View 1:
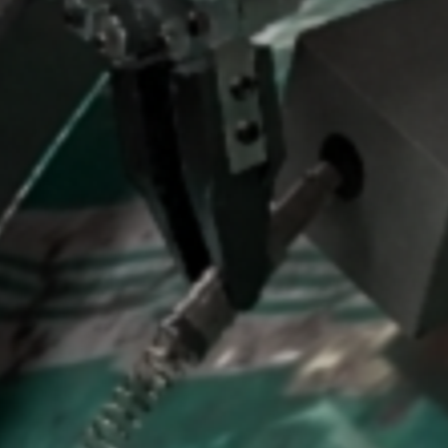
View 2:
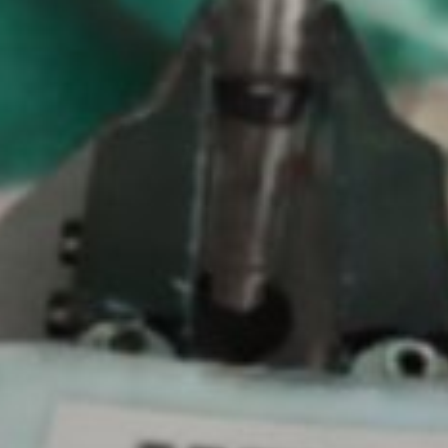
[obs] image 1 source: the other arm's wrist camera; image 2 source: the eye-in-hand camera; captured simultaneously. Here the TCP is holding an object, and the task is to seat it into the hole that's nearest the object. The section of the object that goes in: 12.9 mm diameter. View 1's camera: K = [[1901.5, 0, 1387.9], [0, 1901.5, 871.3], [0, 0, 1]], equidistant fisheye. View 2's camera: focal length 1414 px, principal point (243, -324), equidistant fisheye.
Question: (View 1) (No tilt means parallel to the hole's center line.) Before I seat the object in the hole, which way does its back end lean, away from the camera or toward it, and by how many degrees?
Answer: Away from the camera, by 8.9 degrees.

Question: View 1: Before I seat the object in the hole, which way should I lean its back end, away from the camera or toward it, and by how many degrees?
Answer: Toward the camera, by 8.9 degrees.

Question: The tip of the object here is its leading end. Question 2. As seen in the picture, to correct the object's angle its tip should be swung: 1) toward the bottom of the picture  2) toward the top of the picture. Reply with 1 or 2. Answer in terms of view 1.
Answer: 1

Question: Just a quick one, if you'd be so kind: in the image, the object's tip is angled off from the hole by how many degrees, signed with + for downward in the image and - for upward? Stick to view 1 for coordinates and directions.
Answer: -21.8°
